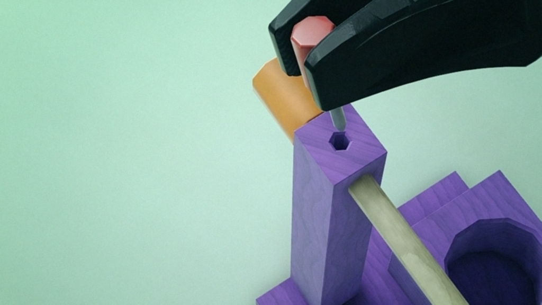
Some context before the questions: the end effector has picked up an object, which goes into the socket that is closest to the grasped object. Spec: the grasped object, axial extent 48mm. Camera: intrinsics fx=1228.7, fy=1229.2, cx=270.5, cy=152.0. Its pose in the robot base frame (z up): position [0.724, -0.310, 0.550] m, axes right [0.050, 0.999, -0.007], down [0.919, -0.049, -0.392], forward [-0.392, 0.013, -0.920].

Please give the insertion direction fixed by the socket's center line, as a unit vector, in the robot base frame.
[0.00, 0.00, -1.00]
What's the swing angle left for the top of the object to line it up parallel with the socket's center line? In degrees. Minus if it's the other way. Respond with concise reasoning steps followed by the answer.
Lower end at (341, 129)
30 mm back along its center line: (324, 69)
If it were straight, that would be at (346, 89)
The difference has a component of 24.5 px left
At about 3.25 px/mm, that's 24.5 / 3.25 = 7.5 mm
Its top leans asin(7.5 / 30) = 14° that way, so its lower end points right
So: -14
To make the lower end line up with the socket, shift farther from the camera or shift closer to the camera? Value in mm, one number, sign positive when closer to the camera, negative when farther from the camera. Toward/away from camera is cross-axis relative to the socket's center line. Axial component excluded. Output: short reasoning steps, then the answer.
Lower end at (341, 129), socket at (340, 141)
Gap along the axis ≈ 9.5 mm
Pushed straight in, it lands at (340, 141)
Its miss has a component of 0.5 px farther from the camera
Scale that way ≈ 2.73 px/mm
Offset = 0.5 / 2.73 = 0.2 mm
So: 0.2
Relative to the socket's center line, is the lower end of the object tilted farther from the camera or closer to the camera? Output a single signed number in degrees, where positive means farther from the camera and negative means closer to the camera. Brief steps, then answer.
Lower end at (341, 129)
30 mm back along its center line: (324, 69)
If it were straight, that would be at (346, 89)
The difference has a component of 19.8 px farther from the camera
At about 2.91 px/mm, that's 19.8 / 2.91 = 6.8 mm
Its top leans asin(6.8 / 30) = 13° that way, so its lower end points closer to the camera
So: -13
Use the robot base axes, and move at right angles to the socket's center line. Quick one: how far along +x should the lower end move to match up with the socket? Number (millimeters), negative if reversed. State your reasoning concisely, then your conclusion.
Move right ≈ 0.0 mm, along [0.17, 0.98, 0.00]
Move farther from the camera ≈ -0.2 mm, along [-0.98, 0.17, 0.00]
x: 0.0 × 0.17 + -0.2 × -0.98 = 0.2 mm
So: 0.2
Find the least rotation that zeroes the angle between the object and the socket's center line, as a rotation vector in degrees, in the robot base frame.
[-12, 16, 0]
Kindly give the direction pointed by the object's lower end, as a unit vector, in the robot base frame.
[0.27, 0.21, -0.94]
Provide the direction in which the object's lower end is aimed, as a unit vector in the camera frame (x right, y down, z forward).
[0.23, 0.60, 0.76]
